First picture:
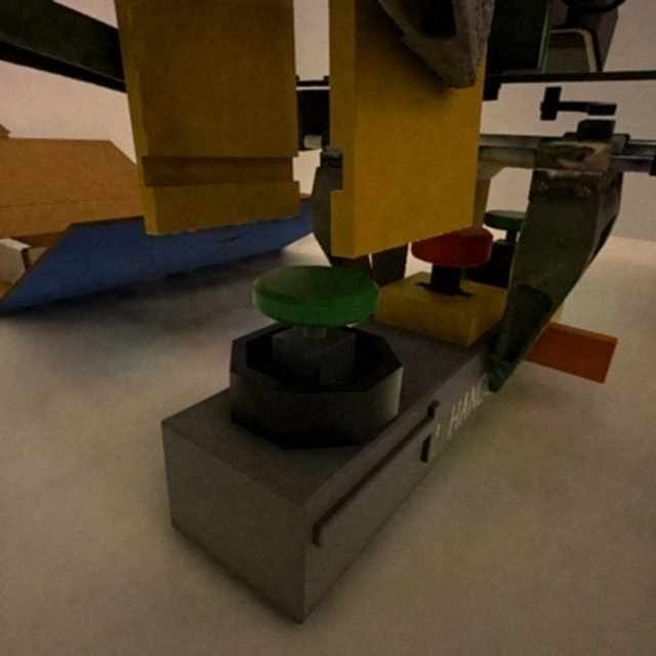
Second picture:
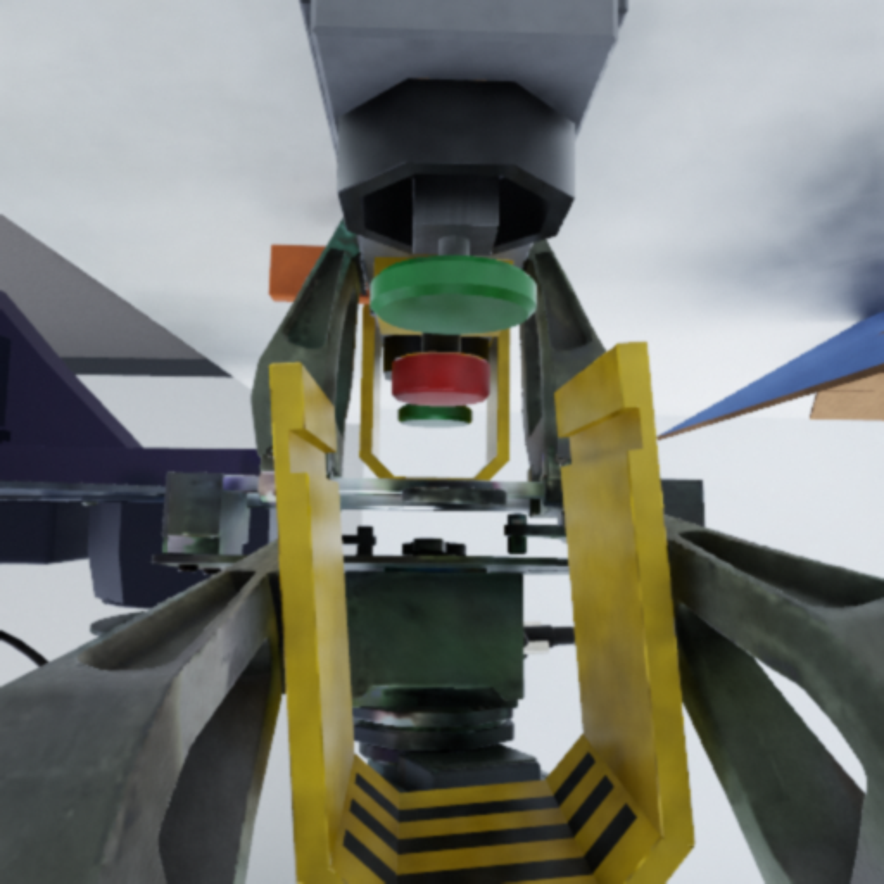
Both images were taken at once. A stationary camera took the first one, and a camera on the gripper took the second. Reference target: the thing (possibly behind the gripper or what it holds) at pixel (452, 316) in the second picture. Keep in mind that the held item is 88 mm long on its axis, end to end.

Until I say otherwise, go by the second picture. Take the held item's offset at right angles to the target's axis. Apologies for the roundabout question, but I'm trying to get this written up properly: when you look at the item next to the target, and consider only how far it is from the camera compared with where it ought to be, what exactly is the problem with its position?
It's too close to the camera
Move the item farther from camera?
Yes
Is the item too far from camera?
No
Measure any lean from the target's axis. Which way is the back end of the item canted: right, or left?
It's canted right.
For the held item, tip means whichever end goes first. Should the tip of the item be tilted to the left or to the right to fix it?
The tip should be tilted to the right.
